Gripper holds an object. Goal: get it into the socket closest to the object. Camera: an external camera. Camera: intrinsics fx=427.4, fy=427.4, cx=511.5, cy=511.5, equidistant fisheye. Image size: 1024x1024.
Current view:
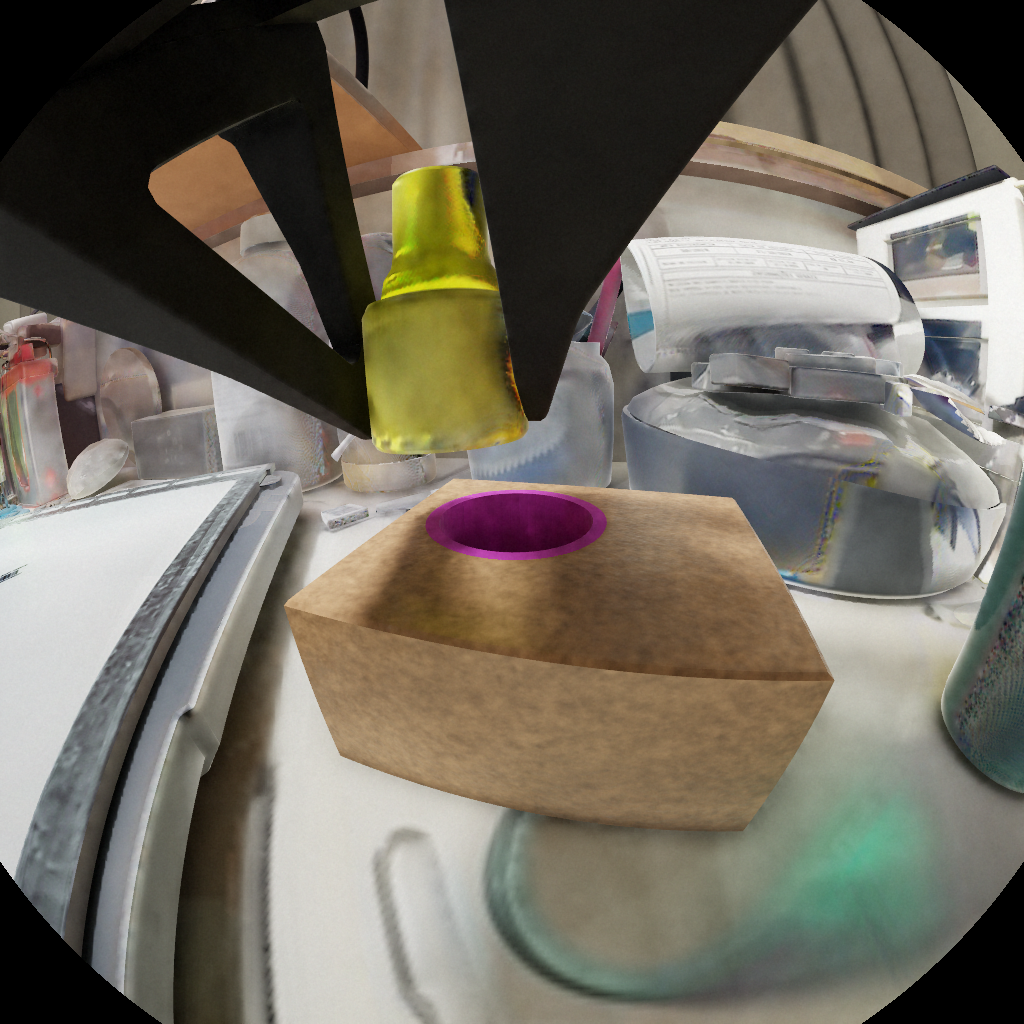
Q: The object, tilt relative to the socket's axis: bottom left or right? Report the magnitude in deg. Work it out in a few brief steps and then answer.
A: Bottom at [450, 438]
30 mm back along its center line: [440, 273]
If it were straight, that would be at [444, 272]
The difference has a component of 4.0 px left
At about 5.76 px/mm, that's 4.0 / 5.76 = 0.7 mm
Its back end leans asin(0.7 / 30) = 1° that way, so its bottom points right
Final answer: Right, 1 degree
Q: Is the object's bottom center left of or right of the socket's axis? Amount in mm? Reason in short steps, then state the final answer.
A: Bottom at [450, 438], socket at [515, 517]
Gap along the axis ≈ 15.3 mm
Pushed straight in, it lands at [455, 518]
Its miss has a component of 59.5 px left
Scale that way ≈ 5.28 px/mm
Offset = 59.5 / 5.28 = 11.3 mm
Final answer: Left, 11.3 mm
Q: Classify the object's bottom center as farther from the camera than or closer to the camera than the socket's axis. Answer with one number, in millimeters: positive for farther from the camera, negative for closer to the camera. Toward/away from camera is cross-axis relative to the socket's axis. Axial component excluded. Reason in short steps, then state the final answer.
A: Bottom at [450, 438], socket at [515, 517]
Gap along the axis ≈ 15.3 mm
Pushed straight in, it lands at [455, 518]
Its miss has a component of 2.4 px farther from the camera
Scale that way ≈ 1.91 px/mm
Offset = 2.4 / 1.91 = 1.3 mm
Final answer: 1.3
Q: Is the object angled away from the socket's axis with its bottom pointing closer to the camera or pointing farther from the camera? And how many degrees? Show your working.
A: Bottom at [450, 438]
30 mm back along its center line: [440, 273]
If it were straight, that would be at [444, 272]
The difference has a component of 0.5 px farther from the camera
At about 1.2 px/mm, that's 0.5 / 1.2 = 0.4 mm
Its back end leans asin(0.4 / 30) = 1° that way, so its bottom points closer to the camera
Final answer: Closer, 1 degree
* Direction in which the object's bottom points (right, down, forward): [0.04, 0.94, 0.34]
